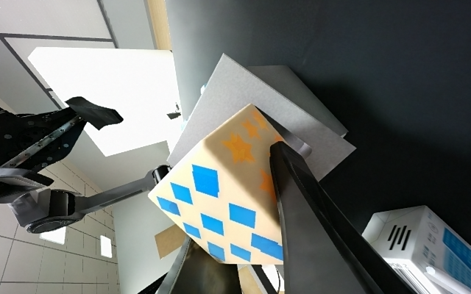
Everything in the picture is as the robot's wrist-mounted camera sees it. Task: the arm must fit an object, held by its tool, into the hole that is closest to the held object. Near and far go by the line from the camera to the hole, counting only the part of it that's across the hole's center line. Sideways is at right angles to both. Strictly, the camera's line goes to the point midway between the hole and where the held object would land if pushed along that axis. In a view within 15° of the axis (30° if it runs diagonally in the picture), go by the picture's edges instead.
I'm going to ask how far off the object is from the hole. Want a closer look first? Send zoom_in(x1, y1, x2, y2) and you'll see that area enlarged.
zoom_in(80, 44, 330, 294)
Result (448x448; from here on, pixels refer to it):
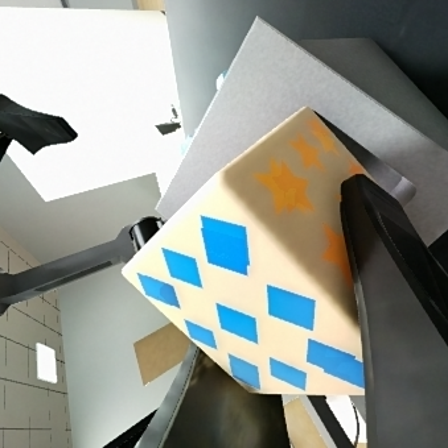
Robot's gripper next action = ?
Swing the object's rear end 16 deg nearer to the camera, pivoting on its leading end. Twist it 13 deg anticlockwise, as seen from its rear end. Shift the object 5 mm to the right and 1 mm further from the camera. Then push it straight in.
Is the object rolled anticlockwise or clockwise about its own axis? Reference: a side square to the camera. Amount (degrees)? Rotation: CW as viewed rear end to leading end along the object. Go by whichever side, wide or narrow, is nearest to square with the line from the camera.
23 deg clockwise
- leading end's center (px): [305, 200]
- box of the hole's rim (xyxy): [233, 102, 422, 281]
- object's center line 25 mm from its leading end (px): [285, 238]
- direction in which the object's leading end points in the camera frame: [0.37, -0.46, 0.81]
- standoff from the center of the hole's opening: 12 mm
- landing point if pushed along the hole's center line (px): [309, 192]
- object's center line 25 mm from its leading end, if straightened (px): [294, 222]
